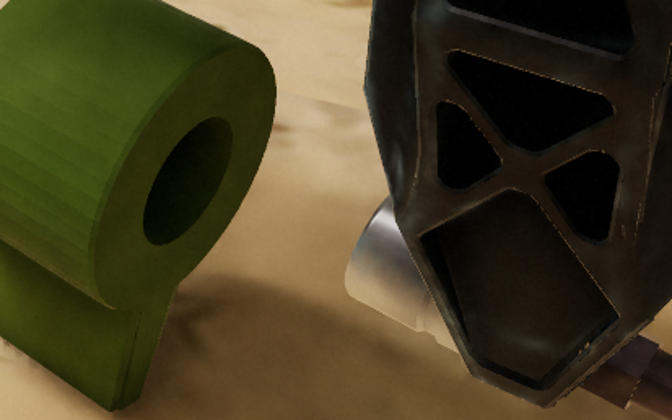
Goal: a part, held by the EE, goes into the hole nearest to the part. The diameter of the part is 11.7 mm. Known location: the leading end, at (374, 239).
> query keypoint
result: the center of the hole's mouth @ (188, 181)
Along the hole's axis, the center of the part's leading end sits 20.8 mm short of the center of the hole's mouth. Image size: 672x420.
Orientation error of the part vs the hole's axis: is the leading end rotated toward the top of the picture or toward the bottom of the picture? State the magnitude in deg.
down, 2°

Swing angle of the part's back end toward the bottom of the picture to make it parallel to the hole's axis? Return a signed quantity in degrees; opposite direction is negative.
2

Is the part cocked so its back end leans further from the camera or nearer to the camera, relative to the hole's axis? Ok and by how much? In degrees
further, 4°

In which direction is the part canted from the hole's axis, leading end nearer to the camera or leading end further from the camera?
nearer

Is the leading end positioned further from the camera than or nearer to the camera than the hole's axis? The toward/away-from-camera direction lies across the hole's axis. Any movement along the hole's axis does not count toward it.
nearer

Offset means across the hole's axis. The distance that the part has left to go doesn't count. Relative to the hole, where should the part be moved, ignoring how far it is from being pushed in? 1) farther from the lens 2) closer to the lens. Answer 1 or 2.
1

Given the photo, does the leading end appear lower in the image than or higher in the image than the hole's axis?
higher

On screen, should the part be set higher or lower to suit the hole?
lower

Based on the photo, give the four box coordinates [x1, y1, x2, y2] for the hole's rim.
[143, 116, 232, 245]

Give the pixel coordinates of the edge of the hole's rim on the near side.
(160, 167)

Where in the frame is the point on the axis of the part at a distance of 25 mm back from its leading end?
(638, 372)

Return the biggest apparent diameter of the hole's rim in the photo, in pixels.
145 px

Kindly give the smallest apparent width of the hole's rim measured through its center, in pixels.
60 px

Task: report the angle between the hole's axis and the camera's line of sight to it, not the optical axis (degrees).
66°

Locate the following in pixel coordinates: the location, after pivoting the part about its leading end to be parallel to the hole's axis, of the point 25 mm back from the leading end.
(632, 378)

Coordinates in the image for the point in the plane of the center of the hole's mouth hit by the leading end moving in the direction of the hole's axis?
(196, 143)
